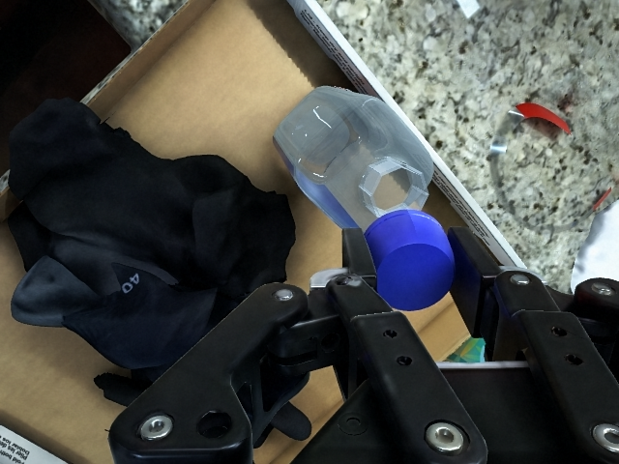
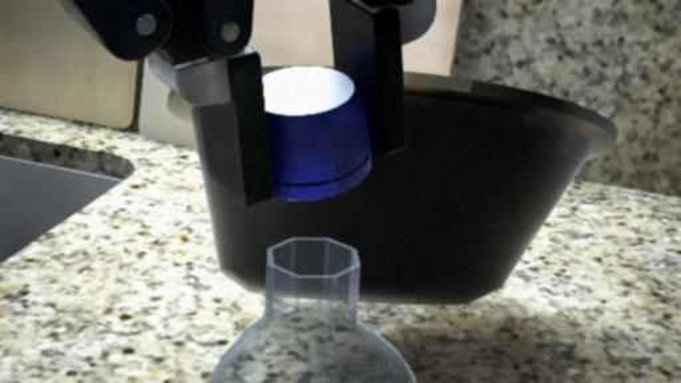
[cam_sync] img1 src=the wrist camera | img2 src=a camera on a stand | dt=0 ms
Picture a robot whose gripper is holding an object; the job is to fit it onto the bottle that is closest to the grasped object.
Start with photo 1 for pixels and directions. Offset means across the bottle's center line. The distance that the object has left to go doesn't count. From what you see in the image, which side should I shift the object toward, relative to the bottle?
The right
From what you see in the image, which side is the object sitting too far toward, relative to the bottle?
The left
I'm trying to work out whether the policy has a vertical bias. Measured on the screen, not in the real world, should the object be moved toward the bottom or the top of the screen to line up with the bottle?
Top
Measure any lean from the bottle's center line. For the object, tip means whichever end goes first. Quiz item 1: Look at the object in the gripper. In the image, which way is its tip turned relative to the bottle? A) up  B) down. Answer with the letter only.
A
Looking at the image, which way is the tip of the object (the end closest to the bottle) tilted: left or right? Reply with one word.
right
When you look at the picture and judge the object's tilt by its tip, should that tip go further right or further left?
The tip should go further left.
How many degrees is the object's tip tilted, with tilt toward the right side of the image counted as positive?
9°
